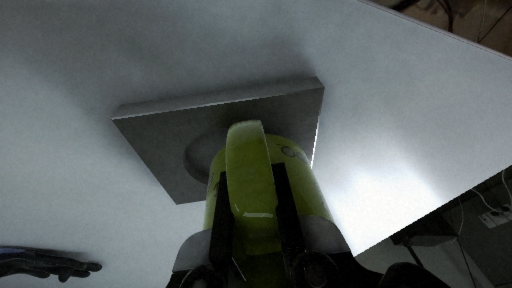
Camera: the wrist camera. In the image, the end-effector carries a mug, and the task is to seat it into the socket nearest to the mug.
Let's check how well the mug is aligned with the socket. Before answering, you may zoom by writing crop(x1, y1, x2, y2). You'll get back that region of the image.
crop(100, 8, 380, 288)
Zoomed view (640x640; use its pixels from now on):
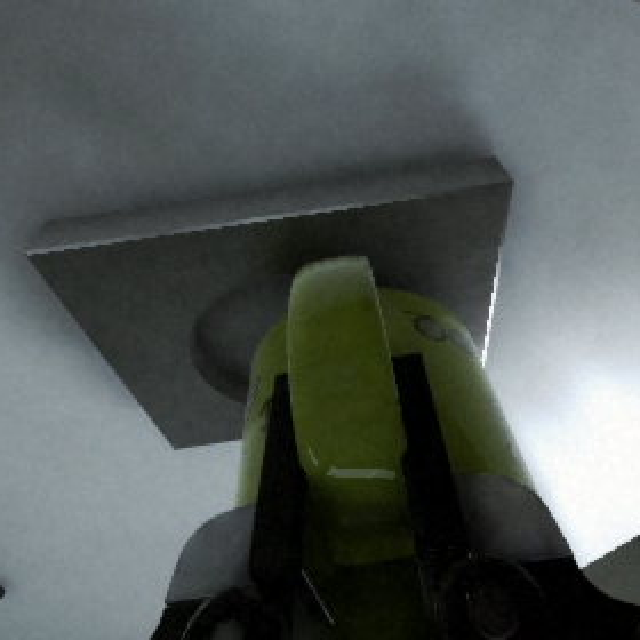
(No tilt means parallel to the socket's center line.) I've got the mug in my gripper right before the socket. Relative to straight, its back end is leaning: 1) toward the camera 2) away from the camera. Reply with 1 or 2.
1
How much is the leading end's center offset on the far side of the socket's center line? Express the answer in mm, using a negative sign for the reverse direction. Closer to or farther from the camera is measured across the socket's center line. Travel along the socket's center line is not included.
-11.3
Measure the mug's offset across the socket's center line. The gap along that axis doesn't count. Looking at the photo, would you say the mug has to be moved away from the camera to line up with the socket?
Yes
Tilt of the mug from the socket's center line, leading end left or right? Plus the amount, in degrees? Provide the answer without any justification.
Right, 1 deg
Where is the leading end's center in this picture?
(364, 375)
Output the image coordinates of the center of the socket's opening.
(294, 353)
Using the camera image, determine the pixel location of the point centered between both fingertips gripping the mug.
(358, 394)
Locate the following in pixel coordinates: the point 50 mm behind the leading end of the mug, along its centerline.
(382, 505)
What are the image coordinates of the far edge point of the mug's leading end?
(364, 439)
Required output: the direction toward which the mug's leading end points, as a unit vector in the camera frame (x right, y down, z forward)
[-0.09, -0.64, 0.76]
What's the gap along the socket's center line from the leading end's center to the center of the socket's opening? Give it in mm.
24.4 mm
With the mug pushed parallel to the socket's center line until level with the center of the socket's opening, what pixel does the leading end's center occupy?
(357, 329)
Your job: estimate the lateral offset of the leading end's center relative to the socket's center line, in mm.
29.5 mm
